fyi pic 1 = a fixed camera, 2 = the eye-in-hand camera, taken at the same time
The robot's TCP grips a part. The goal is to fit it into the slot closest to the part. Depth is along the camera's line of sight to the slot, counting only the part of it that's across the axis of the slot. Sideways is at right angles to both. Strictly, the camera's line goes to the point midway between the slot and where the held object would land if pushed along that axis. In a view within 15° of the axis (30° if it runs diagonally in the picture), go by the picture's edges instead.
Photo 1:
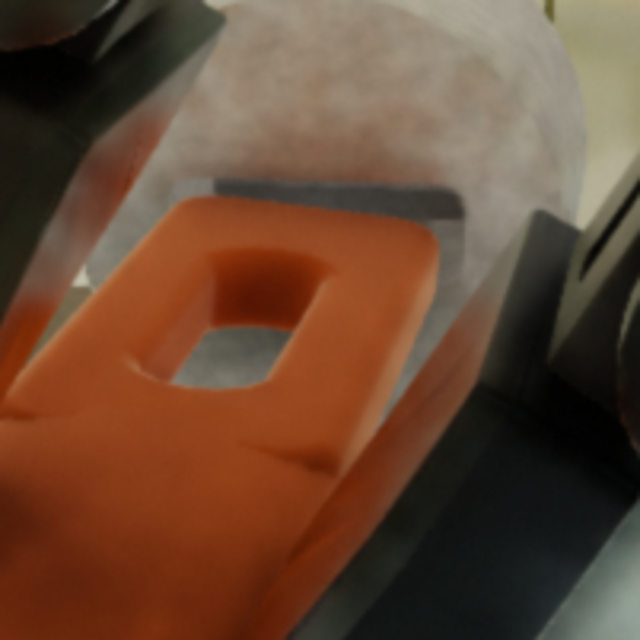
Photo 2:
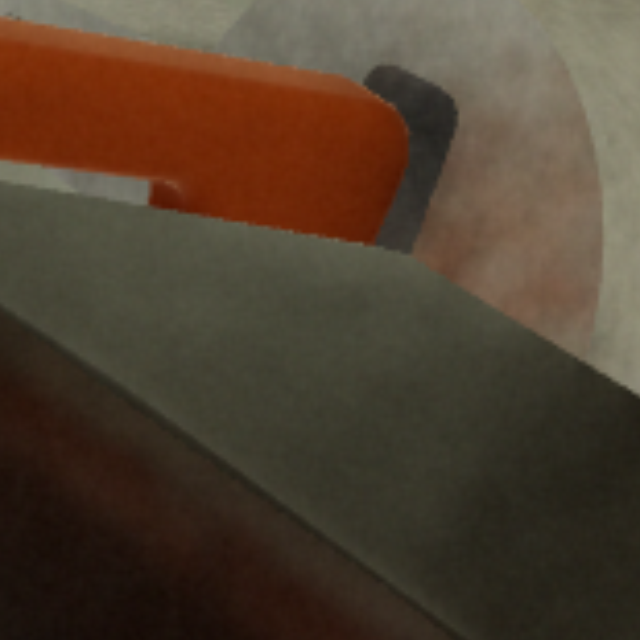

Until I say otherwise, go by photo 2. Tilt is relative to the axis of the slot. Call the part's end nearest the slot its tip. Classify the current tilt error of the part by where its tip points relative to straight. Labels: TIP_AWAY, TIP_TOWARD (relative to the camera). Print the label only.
TIP_AWAY
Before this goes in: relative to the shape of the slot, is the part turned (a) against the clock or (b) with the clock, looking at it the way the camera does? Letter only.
b
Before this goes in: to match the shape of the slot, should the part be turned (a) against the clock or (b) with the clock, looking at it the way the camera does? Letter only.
a
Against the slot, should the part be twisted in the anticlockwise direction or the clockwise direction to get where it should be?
anticlockwise
